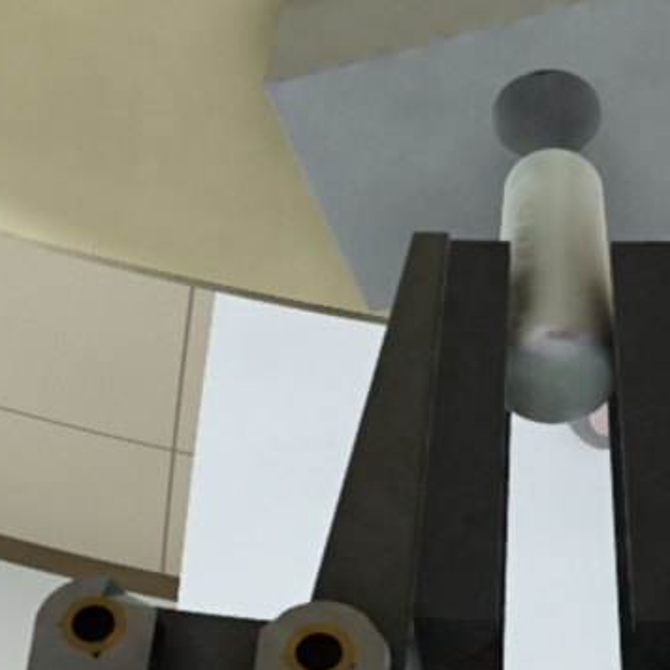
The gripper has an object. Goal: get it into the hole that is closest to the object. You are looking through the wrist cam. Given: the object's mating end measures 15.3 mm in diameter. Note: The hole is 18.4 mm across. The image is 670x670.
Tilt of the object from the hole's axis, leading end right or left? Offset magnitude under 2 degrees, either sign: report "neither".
right
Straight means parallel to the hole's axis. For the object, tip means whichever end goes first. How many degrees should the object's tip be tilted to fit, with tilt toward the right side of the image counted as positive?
-3°
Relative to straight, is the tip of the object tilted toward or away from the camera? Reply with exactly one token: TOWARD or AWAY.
AWAY
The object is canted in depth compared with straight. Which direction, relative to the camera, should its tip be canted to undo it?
Toward the camera
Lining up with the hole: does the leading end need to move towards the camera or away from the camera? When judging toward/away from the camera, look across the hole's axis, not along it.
towards
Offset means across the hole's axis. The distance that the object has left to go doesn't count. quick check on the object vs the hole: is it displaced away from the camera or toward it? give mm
away from the camera, 0.6 mm
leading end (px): (553, 188)
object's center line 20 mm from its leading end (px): (556, 256)
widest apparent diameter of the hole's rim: 110 px
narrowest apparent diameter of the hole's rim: 90 px
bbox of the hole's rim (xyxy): [492, 69, 601, 160]
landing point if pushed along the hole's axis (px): (543, 119)
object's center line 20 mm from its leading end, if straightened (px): (565, 272)
